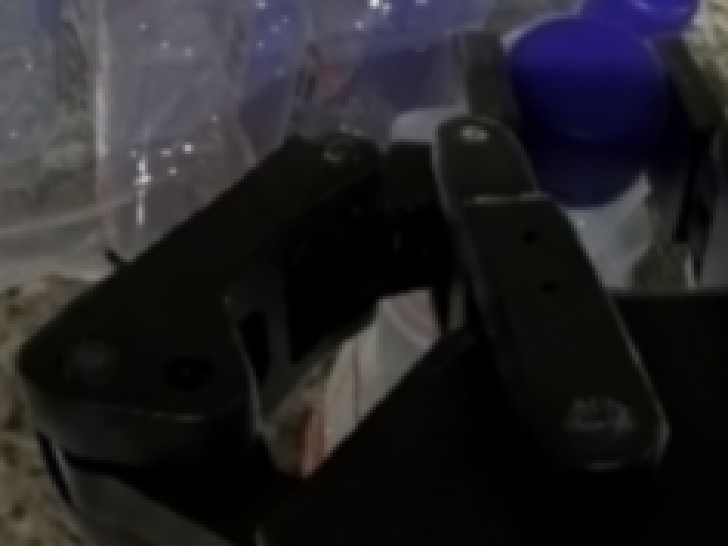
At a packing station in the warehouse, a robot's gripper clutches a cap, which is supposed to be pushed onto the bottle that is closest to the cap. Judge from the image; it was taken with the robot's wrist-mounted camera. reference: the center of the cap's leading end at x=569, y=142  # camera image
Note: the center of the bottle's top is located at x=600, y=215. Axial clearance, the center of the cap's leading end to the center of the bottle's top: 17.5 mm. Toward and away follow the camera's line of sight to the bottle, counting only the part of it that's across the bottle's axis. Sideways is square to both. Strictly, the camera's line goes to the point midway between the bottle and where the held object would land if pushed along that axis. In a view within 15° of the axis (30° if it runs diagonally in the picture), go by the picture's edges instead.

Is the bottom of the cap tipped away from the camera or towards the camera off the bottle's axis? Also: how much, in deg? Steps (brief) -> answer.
Bottom at x=569, y=142
20 mm back along its center line: x=589, y=72
If it were straight, that would be at x=613, y=70
The difference has a component of 12.8 px towards the camera
At about 3.88 px/mm, that's 12.8 / 3.88 = 3.3 mm
Its top leans asin(3.3 / 20) = 9° that way, so its bottom points away from the camera
Answer: Away, 9°
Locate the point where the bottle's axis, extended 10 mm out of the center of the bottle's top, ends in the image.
x=621, y=187
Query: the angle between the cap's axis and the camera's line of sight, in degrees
37°
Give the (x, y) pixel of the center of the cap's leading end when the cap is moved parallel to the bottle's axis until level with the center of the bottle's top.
x=534, y=195
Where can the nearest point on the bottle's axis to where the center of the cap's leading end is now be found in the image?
x=638, y=164
